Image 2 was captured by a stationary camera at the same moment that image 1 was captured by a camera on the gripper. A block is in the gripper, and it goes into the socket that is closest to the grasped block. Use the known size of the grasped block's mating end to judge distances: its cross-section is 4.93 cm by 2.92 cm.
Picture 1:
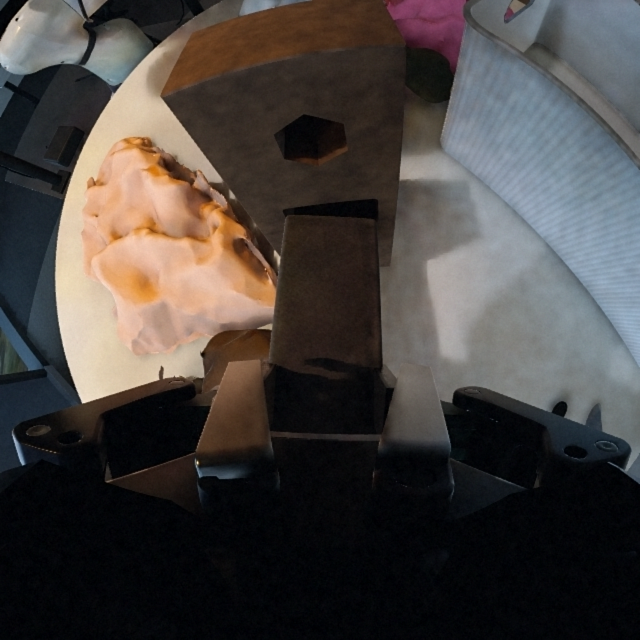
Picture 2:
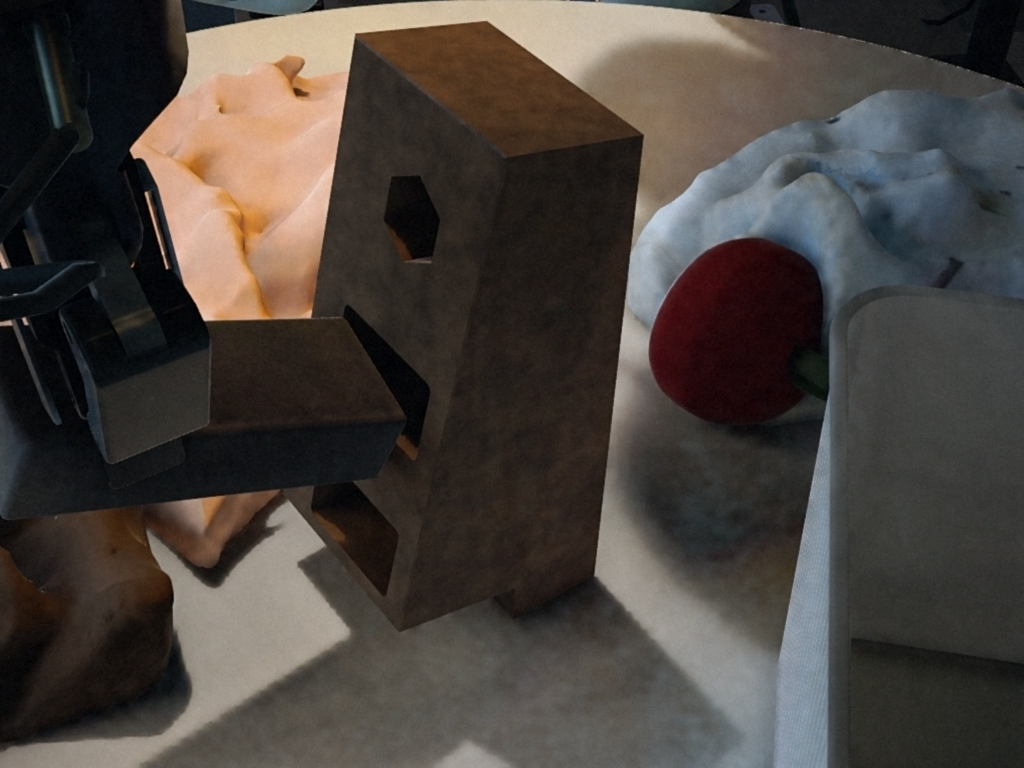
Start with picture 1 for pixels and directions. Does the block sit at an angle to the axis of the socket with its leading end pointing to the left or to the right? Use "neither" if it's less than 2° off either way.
Right
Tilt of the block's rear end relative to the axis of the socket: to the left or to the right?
Left
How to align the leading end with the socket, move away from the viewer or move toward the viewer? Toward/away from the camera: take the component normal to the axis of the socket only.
Toward
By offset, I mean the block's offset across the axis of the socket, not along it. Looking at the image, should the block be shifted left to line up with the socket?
No
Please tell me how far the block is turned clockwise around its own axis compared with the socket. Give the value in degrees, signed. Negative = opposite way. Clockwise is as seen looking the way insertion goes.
10
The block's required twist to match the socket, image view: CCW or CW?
CCW
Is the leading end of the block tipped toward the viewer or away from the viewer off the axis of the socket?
Away
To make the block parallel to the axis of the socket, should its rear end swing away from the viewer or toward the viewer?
Away
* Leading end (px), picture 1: [330, 230]
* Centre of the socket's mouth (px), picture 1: [332, 217]
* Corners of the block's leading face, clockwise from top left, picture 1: [286, 213], [376, 217], [369, 246], [290, 242]
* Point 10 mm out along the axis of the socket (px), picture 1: [333, 233]
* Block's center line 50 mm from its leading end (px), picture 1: [327, 310]
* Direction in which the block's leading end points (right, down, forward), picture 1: [0.05, -0.93, 0.36]
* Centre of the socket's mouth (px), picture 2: [380, 381]
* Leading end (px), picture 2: [362, 397]
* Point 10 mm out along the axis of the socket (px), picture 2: [354, 387]
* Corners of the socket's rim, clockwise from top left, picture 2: [345, 301], [431, 387], [415, 463], [333, 375]
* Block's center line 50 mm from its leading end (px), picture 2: [227, 406]
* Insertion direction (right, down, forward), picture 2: [0.78, -0.22, 0.59]
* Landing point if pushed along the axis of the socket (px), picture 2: [372, 394]
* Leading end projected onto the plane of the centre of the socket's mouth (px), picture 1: [330, 224]
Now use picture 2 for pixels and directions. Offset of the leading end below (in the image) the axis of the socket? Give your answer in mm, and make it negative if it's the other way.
3.6
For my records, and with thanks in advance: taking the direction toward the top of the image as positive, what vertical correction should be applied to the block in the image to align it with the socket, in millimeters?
+3.6 mm
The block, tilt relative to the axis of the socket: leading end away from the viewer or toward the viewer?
Away
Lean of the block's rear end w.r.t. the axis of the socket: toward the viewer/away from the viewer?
Toward
